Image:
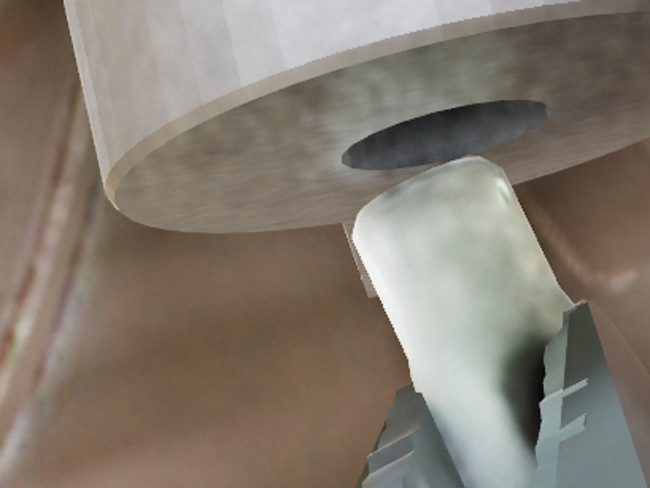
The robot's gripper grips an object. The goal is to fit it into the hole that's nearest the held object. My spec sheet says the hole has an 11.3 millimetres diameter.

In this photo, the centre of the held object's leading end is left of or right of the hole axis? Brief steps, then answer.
Leading end at (420, 189), hole at (446, 136)
Gap along the axis ≈ 2.0 mm
Pushed straight in, it lands at (412, 154)
Its miss has a component of 37.6 px left
Scale that way ≈ 18.7 px/mm
Offset = 37.6 / 18.7 = 2.0 mm
Answer: left
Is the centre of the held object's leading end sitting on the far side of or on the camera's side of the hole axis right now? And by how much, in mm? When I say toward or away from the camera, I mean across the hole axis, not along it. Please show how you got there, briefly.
Leading end at (420, 189), hole at (446, 136)
Gap along the axis ≈ 2.0 mm
Pushed straight in, it lands at (412, 154)
Its miss has a component of 9.1 px away from the camera
Scale that way ≈ 4.24 px/mm
Offset = 9.1 / 4.24 = 2.1 mm
Answer: 2.1 mm to the far side
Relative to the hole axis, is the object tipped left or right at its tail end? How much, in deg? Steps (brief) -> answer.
Leading end at (420, 189)
10 mm back along its center line: (499, 356)
If it were straight, that would be at (464, 368)
The difference has a component of 37.2 px right
At about 18.8 px/mm, that's 37.2 / 18.8 = 2.0 mm
Its tail end leans asin(2.0 / 10) = 12° that way, so its leading end points left
Answer: 12° right
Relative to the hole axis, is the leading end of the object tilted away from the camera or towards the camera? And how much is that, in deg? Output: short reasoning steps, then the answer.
If it were straight, the object would be seen about 78° from end-on
It's seen about 79° from end-on
Its tail end leans 79 - 78 = 1° away from the camera, so its leading end points towards the camera
Answer: 1° towards
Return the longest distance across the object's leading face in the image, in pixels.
164
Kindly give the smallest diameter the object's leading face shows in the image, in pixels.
32
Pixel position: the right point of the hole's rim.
(551, 110)
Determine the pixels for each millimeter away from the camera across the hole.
4.3
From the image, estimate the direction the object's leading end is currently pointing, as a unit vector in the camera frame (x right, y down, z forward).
[-0.43, -0.90, 0.12]
